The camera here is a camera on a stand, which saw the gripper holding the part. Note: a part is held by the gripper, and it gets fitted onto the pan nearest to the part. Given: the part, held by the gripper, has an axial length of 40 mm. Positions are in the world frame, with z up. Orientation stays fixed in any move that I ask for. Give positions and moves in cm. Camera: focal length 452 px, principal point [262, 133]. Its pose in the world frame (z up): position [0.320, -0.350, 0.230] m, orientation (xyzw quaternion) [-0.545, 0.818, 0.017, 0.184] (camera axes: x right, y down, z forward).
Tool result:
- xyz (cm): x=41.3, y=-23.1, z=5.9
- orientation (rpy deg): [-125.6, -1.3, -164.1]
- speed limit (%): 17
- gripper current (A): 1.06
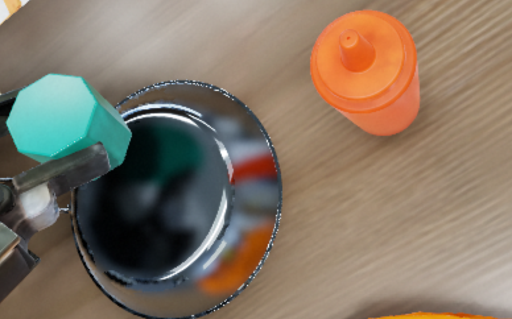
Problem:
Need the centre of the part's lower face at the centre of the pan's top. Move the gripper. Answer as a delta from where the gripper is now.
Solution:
x=-3.0, y=-0.9, z=-1.9
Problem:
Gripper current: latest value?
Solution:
1.06 A
